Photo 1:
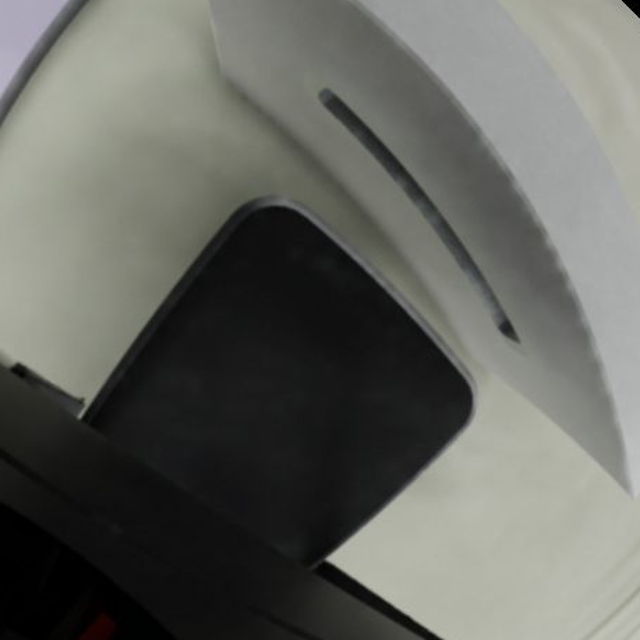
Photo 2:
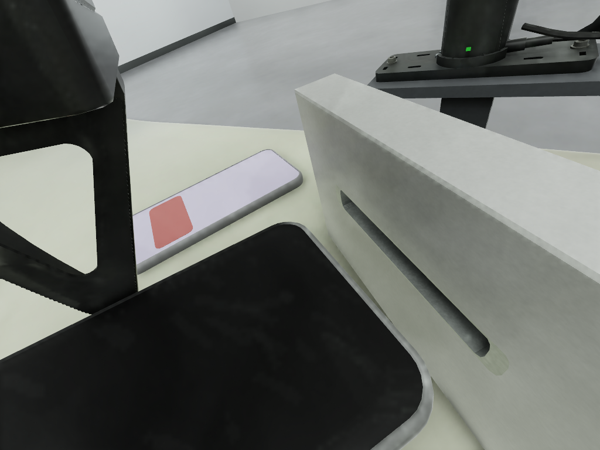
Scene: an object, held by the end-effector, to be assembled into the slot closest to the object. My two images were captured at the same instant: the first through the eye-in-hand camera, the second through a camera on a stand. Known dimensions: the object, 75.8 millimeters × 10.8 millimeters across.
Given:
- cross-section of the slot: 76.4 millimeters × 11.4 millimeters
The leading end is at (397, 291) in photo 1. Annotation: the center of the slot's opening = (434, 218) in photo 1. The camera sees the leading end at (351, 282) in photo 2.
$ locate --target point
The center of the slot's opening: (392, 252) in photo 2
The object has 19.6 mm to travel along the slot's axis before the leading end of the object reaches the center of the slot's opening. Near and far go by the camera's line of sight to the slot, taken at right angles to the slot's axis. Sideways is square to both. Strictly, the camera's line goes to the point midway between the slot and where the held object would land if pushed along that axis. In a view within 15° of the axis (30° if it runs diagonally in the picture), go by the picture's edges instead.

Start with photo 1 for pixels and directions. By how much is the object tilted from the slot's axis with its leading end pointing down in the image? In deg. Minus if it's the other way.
-7
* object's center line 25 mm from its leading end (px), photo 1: (325, 371)
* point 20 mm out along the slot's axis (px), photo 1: (374, 270)
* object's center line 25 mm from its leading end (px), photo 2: (283, 323)
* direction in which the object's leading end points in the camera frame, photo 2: [0.87, -0.44, 0.24]
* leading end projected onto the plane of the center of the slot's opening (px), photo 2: (403, 256)
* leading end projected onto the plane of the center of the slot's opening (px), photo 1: (457, 239)
